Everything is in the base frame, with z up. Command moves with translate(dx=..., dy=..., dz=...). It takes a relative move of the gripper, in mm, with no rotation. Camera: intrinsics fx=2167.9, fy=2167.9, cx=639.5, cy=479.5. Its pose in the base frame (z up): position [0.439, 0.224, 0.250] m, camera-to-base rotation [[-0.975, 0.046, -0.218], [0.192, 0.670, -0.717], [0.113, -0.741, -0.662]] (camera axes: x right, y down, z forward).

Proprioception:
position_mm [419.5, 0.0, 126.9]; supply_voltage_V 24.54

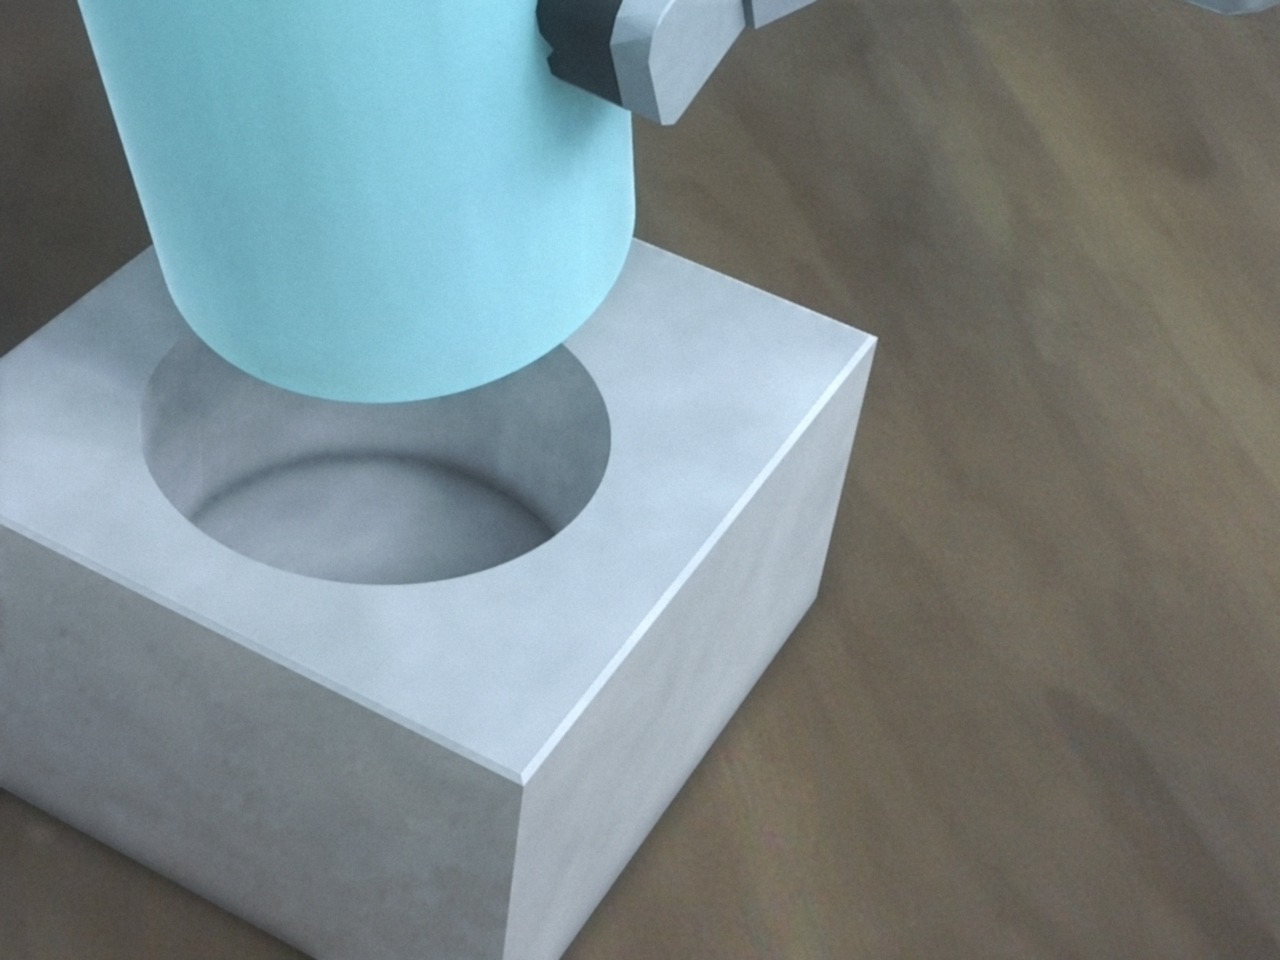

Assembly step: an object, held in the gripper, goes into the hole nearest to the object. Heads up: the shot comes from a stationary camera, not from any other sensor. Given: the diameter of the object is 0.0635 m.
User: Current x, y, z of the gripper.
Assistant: [419.5, 0.0, 126.9]

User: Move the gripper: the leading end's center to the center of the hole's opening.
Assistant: translate(dx=3.1, dy=12.7, dz=-24.8)
